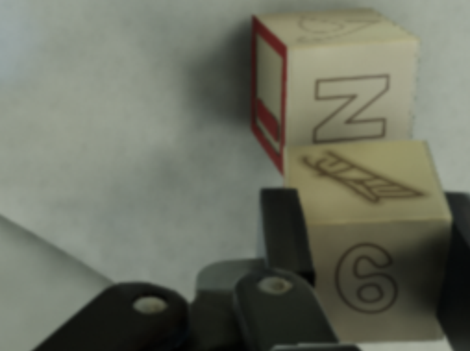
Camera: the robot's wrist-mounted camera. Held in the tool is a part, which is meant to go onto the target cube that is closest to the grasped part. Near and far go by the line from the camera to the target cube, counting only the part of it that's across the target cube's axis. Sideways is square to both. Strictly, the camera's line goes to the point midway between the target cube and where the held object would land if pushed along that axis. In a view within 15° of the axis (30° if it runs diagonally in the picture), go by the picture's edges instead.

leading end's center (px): (353, 201)
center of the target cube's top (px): (351, 109)
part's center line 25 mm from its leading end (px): (365, 271)
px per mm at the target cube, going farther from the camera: 4.0
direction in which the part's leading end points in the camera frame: [0.05, -0.53, 0.85]
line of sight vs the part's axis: 33.2 deg
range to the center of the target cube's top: 18.6 cm
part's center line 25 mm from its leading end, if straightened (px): (399, 257)
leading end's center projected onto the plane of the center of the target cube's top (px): (341, 186)
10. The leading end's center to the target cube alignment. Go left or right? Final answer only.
right
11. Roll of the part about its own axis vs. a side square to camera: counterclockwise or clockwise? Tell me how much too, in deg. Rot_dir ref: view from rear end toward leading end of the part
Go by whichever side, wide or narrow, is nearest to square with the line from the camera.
clockwise, 7.9 deg
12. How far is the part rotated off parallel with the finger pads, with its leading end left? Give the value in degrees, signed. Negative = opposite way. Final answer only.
-3.4
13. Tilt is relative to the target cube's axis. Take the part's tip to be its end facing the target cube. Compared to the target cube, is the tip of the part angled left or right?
Right.
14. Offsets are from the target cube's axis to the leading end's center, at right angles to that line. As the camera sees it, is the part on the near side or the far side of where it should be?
the far side
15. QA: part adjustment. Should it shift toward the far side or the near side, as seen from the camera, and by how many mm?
Near side, 13.3 mm
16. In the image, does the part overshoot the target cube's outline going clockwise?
No.
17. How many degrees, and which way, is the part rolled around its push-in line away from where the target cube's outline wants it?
5.1° counterclockwise.
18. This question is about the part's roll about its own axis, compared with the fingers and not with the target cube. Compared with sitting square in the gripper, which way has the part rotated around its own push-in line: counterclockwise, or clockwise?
It has rotated counterclockwise, by 6.7 degrees.
